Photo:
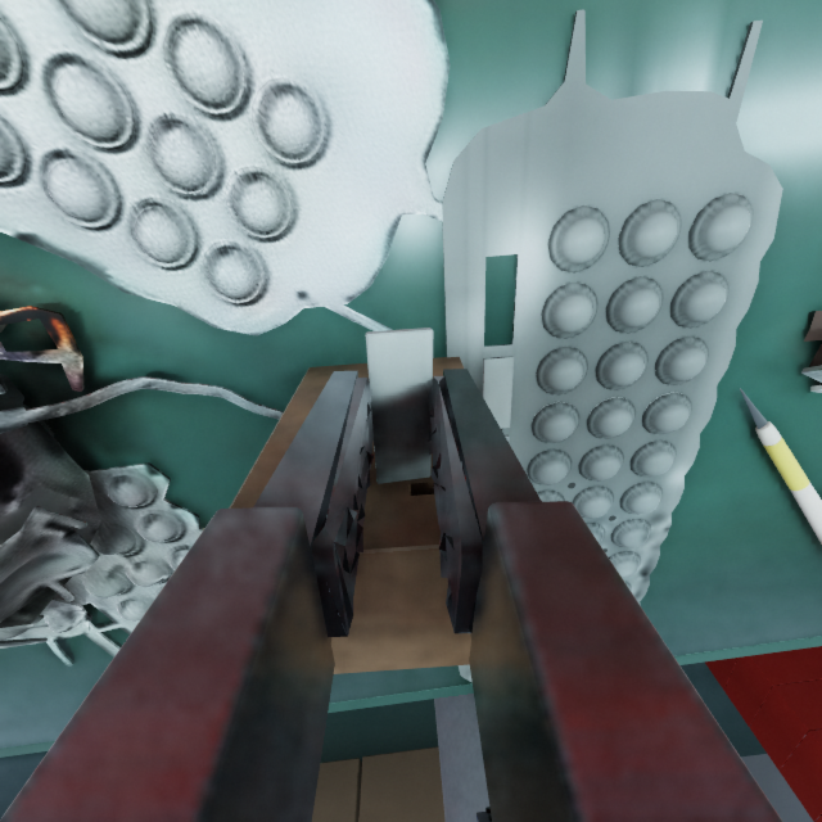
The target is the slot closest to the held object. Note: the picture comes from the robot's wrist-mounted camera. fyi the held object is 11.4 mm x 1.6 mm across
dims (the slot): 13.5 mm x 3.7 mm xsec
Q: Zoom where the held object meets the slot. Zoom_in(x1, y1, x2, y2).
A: zoom_in(260, 270, 550, 560)
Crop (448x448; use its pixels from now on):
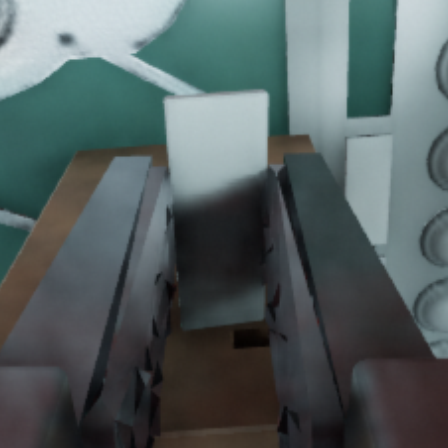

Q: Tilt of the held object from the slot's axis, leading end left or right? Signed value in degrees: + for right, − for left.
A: -3.1

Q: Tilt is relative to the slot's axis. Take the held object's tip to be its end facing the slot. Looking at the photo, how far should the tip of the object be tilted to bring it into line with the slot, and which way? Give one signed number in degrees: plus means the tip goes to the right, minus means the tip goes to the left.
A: 3.1°

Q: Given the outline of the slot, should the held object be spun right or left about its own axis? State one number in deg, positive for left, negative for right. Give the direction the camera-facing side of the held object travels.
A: +9.0

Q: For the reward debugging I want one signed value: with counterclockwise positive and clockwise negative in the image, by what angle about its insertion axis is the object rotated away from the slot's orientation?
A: 9.0°

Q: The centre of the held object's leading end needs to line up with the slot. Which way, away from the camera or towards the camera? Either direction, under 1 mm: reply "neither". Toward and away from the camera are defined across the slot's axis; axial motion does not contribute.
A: Towards

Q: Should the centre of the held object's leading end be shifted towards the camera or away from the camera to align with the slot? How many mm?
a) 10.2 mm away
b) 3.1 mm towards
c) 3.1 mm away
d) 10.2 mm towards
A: b

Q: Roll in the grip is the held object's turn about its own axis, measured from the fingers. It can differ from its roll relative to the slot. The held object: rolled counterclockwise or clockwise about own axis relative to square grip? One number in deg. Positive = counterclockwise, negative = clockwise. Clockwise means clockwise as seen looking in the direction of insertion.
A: +9.7

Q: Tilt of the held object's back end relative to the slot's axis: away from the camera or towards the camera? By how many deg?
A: 1.3° towards
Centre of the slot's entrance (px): (281, 335)
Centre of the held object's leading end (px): (222, 322)
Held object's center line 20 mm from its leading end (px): (219, 192)
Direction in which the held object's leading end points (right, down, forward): [0.01, 0.87, 0.50]
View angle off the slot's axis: 49.5°
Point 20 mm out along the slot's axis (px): (276, 200)
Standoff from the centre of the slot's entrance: 0.3 mm
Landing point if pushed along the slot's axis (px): (223, 324)
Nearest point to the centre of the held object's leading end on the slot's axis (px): (281, 334)
